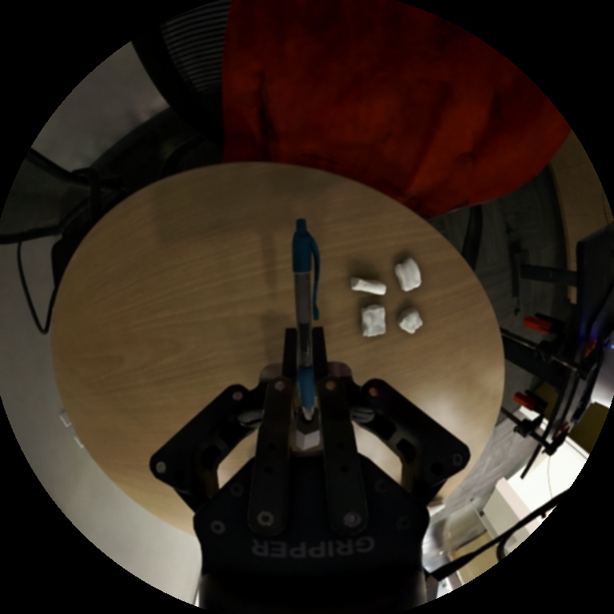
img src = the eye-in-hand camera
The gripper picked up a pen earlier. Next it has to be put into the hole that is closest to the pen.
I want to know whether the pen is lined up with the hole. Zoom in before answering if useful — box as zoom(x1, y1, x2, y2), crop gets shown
zoom(260, 360, 360, 460)
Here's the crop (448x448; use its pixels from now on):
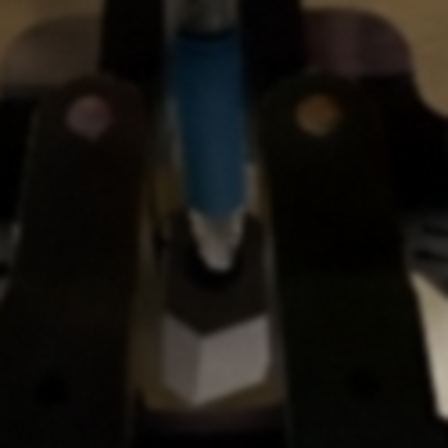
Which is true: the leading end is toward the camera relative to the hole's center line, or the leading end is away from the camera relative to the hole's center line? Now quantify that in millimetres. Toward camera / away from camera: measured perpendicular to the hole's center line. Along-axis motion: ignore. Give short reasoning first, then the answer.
Leading end at (218, 262), hole at (213, 263)
Gap along the axis ≈ 10.8 mm
Pushed straight in, it lands at (215, 287)
Its miss has a component of 22.9 px toward the camera
Scale that way ≈ 4.72 px/mm
Offset = 22.9 / 4.72 = 4.9 mm
Answer: Toward, 4.9 mm
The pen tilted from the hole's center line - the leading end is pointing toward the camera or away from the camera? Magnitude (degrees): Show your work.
If it were straight, the pen would be seen about 26° from end-on
It's seen about 41° from end-on
Its back end leans 41 - 26 = 15° away from the camera, so its leading end points toward the camera
Answer: Toward, 15°
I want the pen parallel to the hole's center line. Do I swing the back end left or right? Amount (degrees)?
Right, 6°
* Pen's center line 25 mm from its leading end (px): (215, 162)
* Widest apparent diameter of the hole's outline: 61 px
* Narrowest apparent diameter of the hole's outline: 52 px
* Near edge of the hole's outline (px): (210, 290)
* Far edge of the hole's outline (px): (216, 237)
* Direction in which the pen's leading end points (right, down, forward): [0.03, 0.94, 0.35]
